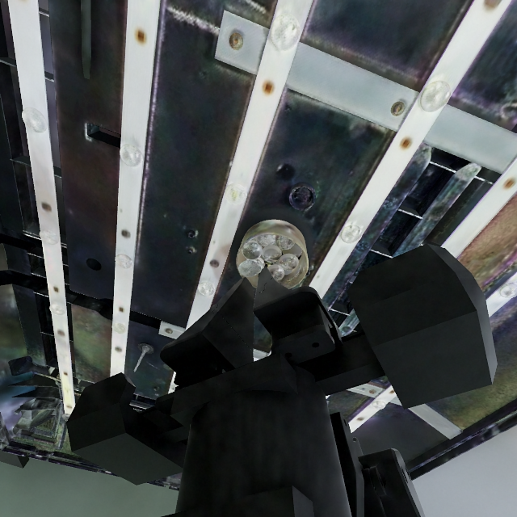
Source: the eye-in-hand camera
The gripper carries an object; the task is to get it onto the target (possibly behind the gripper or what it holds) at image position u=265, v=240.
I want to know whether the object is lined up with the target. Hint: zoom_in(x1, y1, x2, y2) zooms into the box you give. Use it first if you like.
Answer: zoom_in(210, 200, 310, 300)
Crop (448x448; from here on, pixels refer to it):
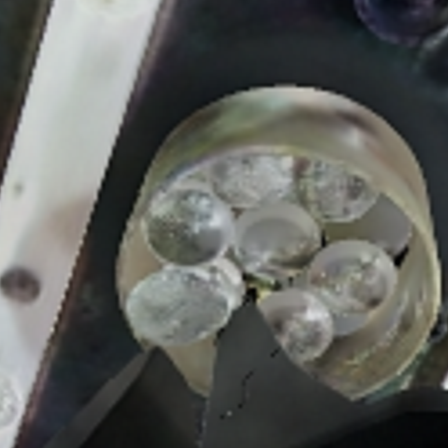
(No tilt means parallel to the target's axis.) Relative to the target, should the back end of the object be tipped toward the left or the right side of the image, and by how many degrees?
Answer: Toward the left side, 14 degrees
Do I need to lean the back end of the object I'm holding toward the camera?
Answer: Yes.
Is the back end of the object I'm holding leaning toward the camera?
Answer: No.
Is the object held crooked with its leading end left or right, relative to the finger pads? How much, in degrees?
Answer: Can't tell exactly from this view: somewhere between 21° left and 10° right. I'd look again from closer, or from another side.
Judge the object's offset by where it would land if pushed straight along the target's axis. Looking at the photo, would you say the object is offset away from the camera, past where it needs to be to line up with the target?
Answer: Yes
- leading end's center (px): (177, 302)
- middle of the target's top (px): (246, 179)
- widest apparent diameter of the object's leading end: 102 px
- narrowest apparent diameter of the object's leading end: 69 px
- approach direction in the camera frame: [0.10, -0.57, 0.81]
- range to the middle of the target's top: 22.1 cm
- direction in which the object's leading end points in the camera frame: [-0.13, -0.72, 0.68]
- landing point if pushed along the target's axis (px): (197, 203)
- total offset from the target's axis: 10 mm
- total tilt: 17°
